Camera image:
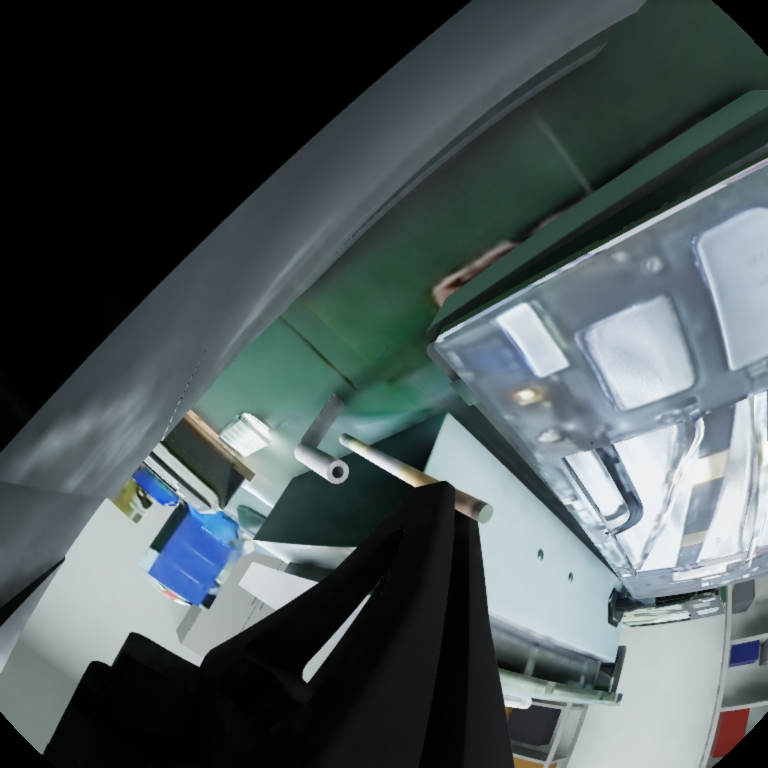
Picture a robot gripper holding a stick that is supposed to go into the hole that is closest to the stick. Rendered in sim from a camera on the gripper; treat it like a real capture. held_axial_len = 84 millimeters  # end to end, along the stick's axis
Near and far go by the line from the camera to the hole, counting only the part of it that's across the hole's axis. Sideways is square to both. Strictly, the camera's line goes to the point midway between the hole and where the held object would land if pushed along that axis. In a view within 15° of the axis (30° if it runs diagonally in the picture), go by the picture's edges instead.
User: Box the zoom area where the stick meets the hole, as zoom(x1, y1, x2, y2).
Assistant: zoom(290, 370, 440, 520)
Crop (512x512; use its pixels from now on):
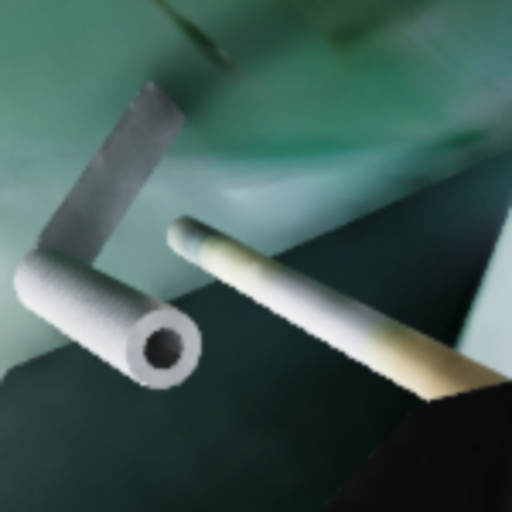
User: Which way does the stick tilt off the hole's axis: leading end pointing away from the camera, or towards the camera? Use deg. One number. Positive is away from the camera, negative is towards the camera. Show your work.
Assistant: If it were straight, the stick would be seen about 26° from end-on
It's seen about 26° from end-on
Its back end leans 26 - 26 = 0°
Answer: 0
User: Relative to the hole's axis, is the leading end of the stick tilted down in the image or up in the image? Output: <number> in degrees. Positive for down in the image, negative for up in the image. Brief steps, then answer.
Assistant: Leading end at (184, 234)
50 mm back along its center line: (398, 352)
If it were straight, that would be at (422, 315)
The difference has a component of 43.7 px down in the image
At about 11.2 px/mm, that's 43.7 / 11.2 = 3.9 mm
Its back end leans asin(3.9 / 50) = 4° that way, so its leading end points up in the image
Answer: -4
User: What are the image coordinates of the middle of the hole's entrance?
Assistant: (163, 349)
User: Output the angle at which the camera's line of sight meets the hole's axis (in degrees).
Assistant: 28°
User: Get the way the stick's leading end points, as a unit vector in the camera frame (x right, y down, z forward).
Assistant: [-0.48, -0.07, 0.88]
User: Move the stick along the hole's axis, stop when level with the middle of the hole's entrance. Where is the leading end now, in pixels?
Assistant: (173, 230)
